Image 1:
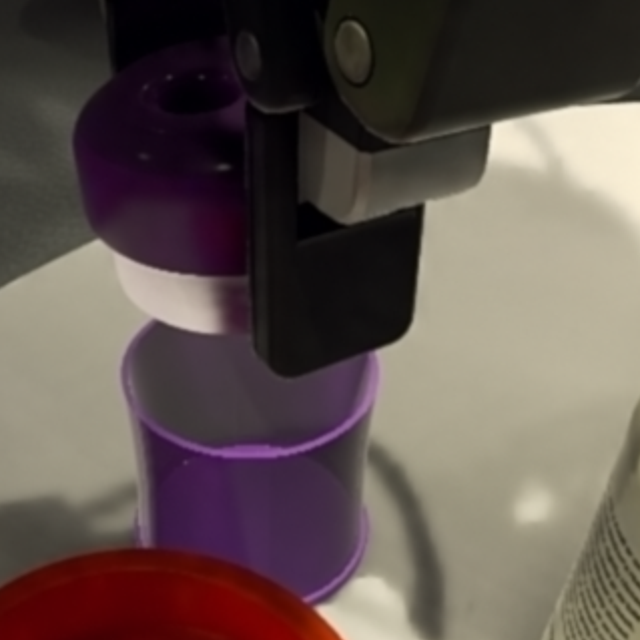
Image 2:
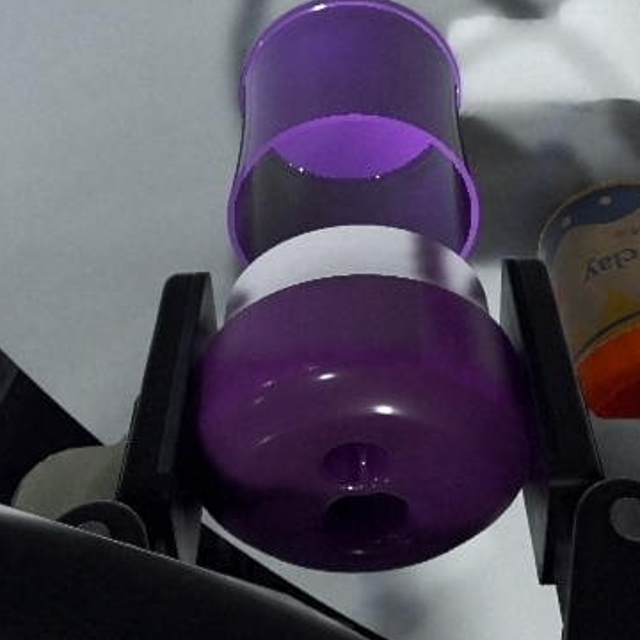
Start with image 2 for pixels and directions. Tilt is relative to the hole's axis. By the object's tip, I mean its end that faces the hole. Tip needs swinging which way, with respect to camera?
Away from the camera.
